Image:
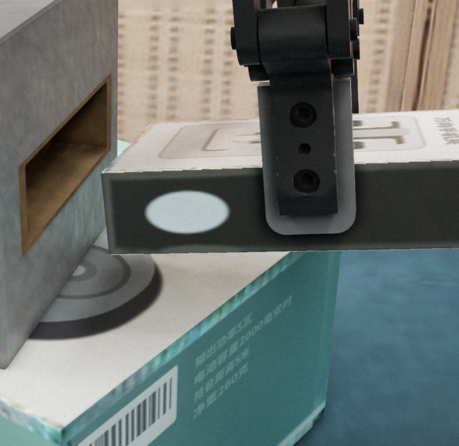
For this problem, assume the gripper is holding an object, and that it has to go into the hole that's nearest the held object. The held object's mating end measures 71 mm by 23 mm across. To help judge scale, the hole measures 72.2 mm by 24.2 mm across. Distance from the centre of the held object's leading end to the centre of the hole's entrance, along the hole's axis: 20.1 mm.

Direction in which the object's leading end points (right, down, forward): [-0.98, 0.03, 0.19]
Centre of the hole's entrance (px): (70,156)
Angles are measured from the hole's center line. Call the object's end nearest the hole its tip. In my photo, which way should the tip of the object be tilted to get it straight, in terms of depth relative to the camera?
Away from the camera
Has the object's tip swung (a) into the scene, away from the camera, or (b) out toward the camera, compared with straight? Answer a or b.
b
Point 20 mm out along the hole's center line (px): (134,164)
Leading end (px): (131,182)
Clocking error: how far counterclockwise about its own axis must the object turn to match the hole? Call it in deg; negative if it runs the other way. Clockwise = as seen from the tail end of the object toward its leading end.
10
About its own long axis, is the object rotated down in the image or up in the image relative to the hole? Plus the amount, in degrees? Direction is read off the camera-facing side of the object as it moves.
Up, 10°
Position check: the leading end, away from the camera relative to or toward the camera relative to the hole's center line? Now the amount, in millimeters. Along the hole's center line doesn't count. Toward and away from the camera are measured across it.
Toward, 1 mm
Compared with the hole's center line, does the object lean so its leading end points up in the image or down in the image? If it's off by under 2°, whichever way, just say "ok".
Down
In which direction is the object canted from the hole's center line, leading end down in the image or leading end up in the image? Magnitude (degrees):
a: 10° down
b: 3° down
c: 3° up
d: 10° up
a
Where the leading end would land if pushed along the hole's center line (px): (67,173)
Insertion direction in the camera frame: [-0.97, -0.14, 0.21]
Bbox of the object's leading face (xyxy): [99, 121, 156, 255]
